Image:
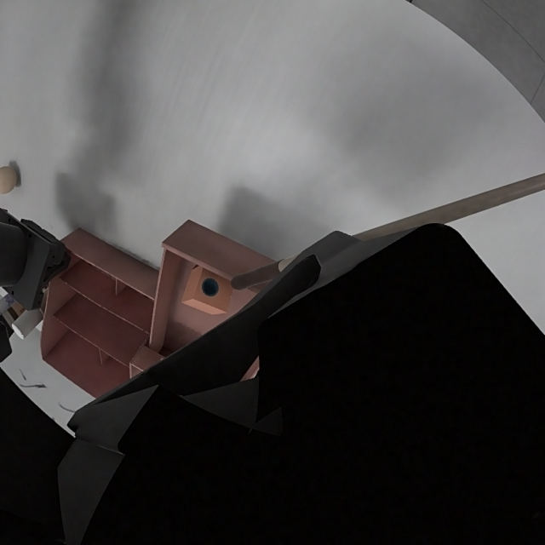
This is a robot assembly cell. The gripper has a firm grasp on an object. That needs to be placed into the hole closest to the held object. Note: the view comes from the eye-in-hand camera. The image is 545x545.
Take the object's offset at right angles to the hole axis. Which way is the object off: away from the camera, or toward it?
away

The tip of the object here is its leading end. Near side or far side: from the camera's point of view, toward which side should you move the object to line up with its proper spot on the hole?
Near side

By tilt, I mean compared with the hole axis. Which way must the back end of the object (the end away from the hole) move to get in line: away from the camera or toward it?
Away from the camera

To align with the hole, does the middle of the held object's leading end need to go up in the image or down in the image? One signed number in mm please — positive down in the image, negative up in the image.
-2.5

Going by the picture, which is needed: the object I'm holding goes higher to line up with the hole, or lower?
higher
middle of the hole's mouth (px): [210, 287]
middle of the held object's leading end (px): [236, 283]
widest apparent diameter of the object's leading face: 14 px
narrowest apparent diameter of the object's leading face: 12 px
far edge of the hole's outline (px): [216, 285]
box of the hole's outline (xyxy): [203, 279, 217, 295]
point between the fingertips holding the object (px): [329, 252]
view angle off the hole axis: 25°
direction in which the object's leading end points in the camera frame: [-0.53, 0.17, 0.83]
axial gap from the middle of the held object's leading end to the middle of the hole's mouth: 26.6 mm
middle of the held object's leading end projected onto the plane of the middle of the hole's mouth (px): [215, 290]
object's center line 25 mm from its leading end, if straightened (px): [263, 275]
